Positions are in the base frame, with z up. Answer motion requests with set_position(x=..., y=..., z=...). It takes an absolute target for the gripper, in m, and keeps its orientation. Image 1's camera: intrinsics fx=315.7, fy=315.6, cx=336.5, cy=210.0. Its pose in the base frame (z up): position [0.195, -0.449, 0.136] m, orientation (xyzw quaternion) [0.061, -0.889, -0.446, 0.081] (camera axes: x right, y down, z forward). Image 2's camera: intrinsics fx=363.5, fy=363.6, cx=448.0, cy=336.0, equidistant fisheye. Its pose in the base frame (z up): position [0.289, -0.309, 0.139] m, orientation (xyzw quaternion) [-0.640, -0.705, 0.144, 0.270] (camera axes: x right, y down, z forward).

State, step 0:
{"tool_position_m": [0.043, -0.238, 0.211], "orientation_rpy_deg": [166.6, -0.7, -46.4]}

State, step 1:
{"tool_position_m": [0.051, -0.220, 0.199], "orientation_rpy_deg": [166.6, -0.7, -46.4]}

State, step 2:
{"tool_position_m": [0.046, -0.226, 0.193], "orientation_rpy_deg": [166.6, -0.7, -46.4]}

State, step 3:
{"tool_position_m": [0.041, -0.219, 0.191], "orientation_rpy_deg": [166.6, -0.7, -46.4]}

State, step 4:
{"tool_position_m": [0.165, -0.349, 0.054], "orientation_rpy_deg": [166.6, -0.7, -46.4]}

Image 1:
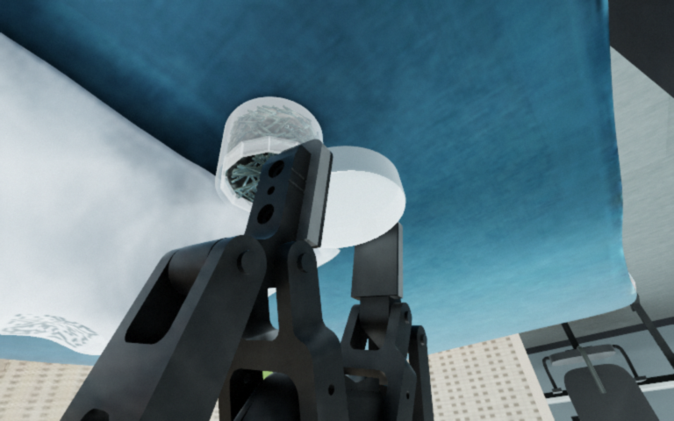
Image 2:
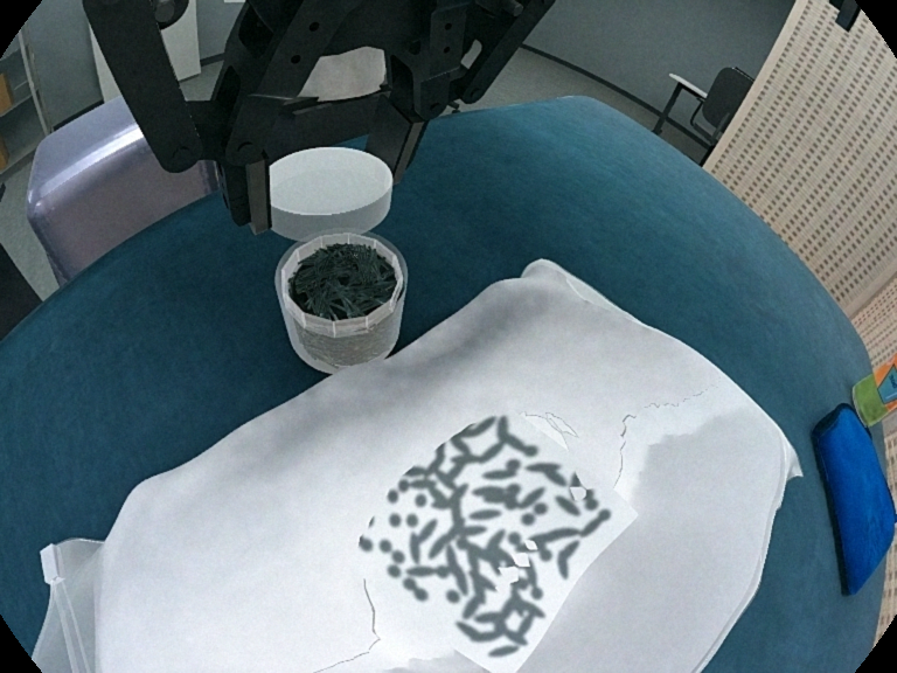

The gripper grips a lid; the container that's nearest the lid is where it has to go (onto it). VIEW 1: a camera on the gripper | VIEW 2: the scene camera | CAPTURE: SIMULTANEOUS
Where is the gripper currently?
[0.165, -0.349, 0.054]
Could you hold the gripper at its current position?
set_position(x=0.165, y=-0.349, z=0.054)
